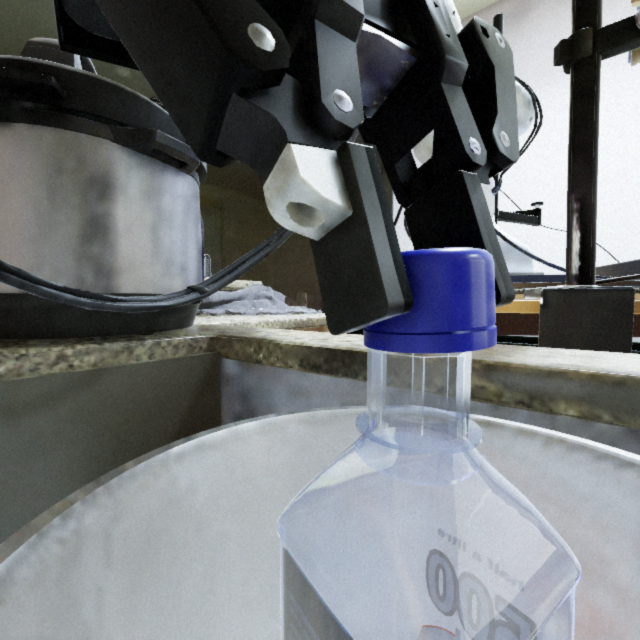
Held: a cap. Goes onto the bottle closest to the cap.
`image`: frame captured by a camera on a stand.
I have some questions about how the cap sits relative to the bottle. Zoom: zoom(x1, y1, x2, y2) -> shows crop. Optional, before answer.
zoom(320, 220, 530, 430)
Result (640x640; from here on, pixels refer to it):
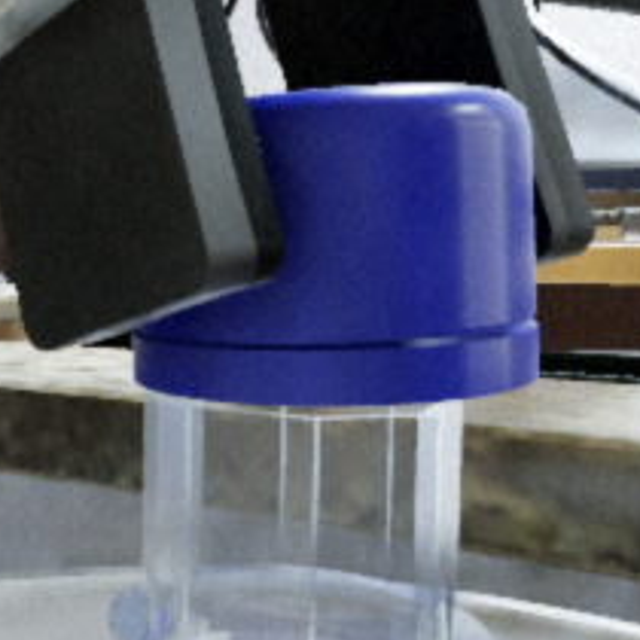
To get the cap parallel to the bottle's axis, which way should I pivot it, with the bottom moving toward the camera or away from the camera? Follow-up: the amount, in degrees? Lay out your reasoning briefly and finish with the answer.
If it were straight, the cap would be seen about 84° from end-on
It's seen about 81° from end-on
Its tail end leans 84 - 81 = 3° toward the camera, so its bottom points away from the camera
So: toward, 3°
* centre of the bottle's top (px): [299, 393]
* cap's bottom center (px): [324, 371]
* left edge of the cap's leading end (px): [136, 373]
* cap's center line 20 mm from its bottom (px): [317, 129]
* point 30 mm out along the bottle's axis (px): [304, 40]
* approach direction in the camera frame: [0.00, 1.00, 0.05]
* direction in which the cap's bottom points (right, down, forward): [0.06, 1.00, 0.08]
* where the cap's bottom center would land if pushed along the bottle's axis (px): [324, 398]
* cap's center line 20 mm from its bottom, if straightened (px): [328, 129]
